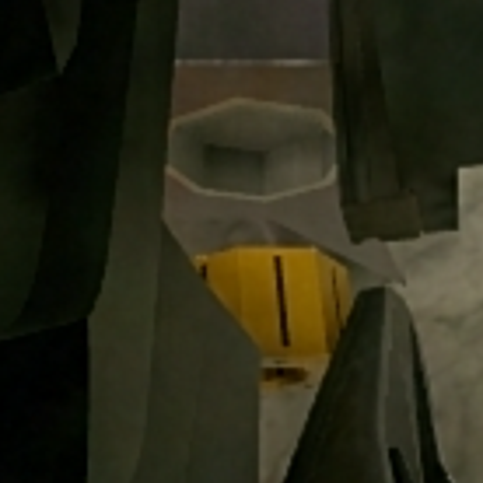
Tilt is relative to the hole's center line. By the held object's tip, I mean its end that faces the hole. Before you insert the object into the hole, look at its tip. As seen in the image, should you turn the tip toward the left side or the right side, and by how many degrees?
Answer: The right side, 5 degrees
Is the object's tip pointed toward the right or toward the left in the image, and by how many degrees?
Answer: Toward the left, 5°
